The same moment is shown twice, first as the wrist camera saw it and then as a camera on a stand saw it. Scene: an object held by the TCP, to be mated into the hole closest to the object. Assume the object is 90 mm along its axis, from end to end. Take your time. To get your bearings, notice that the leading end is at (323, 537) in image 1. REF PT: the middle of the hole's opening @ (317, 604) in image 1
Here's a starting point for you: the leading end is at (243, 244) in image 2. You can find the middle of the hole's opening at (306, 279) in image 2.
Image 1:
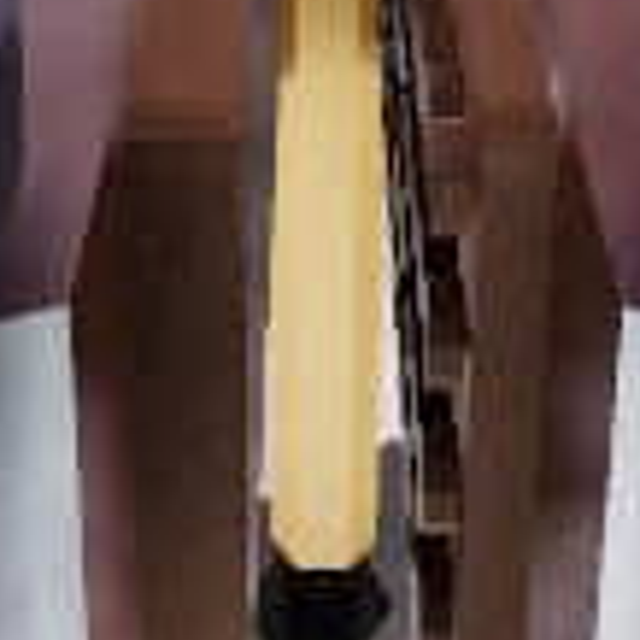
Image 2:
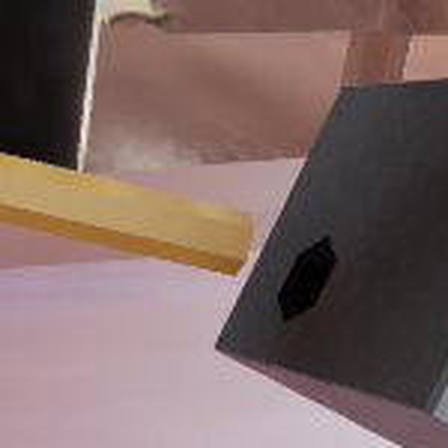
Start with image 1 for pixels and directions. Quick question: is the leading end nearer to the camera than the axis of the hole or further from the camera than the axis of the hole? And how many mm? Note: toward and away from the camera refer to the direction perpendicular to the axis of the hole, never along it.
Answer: further, 0.1 mm
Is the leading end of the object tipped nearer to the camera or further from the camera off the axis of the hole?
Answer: nearer
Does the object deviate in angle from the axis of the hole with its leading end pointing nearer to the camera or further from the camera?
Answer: nearer
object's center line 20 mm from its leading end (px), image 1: (326, 264)
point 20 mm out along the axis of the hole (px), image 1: (314, 416)
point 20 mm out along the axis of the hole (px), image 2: (136, 186)
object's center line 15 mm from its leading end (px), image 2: (95, 209)
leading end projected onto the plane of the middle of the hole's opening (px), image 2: (304, 278)
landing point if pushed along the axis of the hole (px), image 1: (324, 602)
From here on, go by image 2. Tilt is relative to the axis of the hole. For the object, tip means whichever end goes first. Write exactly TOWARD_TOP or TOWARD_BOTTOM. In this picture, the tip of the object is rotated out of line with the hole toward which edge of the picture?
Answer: TOWARD_TOP
